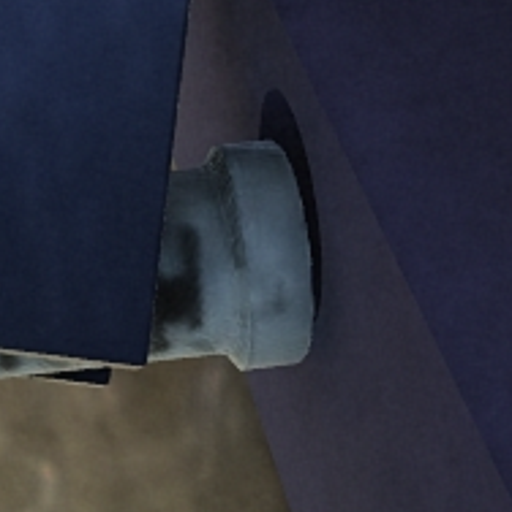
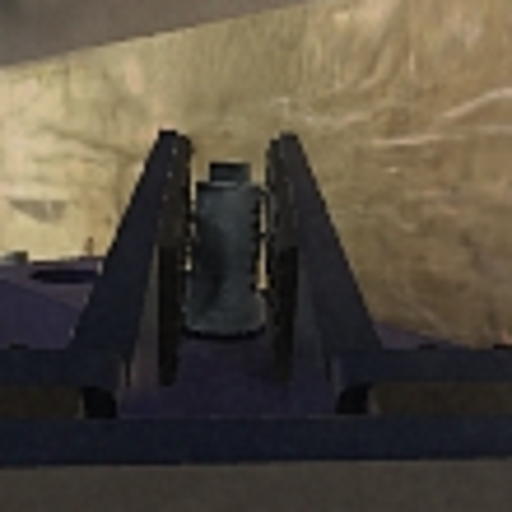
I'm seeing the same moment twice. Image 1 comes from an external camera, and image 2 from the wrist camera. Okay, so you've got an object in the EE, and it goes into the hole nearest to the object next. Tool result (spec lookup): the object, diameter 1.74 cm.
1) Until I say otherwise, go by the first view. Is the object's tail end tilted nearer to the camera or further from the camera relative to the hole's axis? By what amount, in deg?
0°

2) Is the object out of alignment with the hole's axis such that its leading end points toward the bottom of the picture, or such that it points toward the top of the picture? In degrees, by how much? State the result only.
2° down

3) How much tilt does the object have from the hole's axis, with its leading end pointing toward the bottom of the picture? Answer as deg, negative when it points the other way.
+2
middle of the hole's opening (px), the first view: (288, 206)
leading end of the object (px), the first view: (287, 250)
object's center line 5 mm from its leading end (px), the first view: (223, 258)
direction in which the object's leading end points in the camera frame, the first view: [0.99, -0.12, 0.06]
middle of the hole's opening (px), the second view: (221, 328)
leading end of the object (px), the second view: (221, 320)
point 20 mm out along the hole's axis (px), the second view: (226, 233)
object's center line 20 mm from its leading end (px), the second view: (227, 227)
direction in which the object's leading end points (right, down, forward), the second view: [-0.08, 0.98, 0.18]
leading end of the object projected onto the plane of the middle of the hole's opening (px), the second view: (221, 324)
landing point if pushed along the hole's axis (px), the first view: (296, 249)
